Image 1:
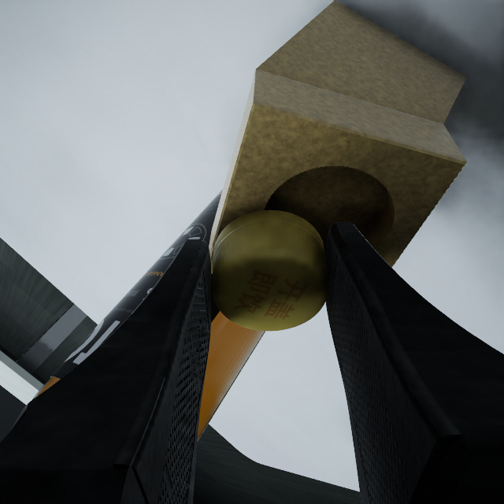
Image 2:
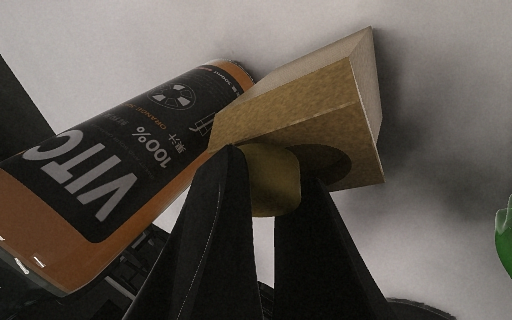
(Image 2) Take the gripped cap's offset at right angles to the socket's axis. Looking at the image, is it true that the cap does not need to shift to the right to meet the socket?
No
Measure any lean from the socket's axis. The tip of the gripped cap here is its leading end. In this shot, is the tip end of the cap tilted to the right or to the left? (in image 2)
It's tilted to the left.
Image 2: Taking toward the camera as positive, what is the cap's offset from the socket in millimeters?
4.0 mm
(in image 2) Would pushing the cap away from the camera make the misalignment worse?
No
